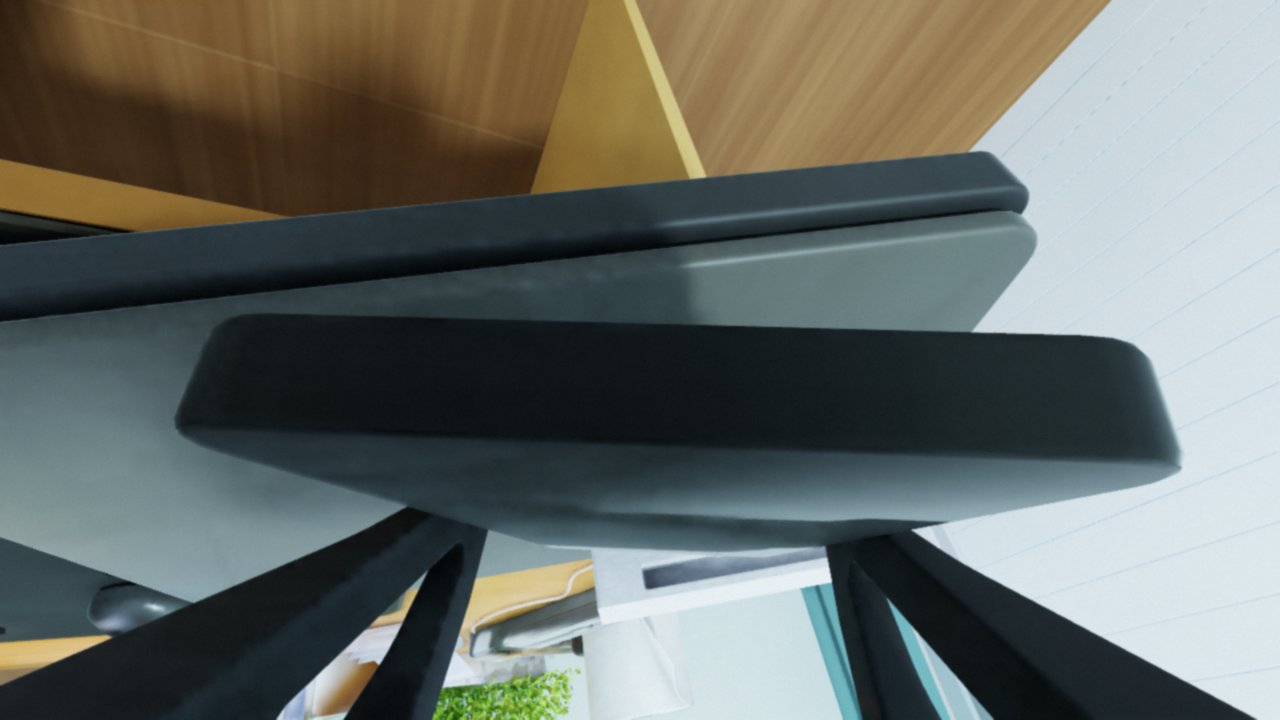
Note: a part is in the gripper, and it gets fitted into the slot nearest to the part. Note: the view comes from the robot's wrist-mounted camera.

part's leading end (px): (657, 539)
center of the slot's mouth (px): (738, 559)
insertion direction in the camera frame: [0.00, 0.60, 0.80]
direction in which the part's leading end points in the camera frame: [0.03, 0.38, 0.92]
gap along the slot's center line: 26 mm
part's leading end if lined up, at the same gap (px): (749, 537)
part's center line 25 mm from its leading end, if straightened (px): (658, 513)
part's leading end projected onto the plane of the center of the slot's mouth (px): (655, 560)
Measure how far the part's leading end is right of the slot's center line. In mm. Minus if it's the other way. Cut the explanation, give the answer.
-31
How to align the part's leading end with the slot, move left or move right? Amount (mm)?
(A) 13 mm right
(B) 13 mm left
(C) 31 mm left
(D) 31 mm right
D
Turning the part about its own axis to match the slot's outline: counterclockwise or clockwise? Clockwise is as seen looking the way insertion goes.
counterclockwise
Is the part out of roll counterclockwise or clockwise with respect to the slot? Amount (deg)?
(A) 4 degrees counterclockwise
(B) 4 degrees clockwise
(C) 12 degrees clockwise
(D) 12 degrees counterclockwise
C
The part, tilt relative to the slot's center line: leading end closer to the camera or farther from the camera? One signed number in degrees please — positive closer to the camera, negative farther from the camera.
-14
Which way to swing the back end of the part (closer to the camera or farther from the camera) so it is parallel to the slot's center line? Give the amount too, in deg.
14 degrees farther
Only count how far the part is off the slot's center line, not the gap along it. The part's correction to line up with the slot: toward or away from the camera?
Away
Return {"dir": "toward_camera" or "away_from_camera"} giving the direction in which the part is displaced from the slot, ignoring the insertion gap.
{"dir": "toward_camera"}
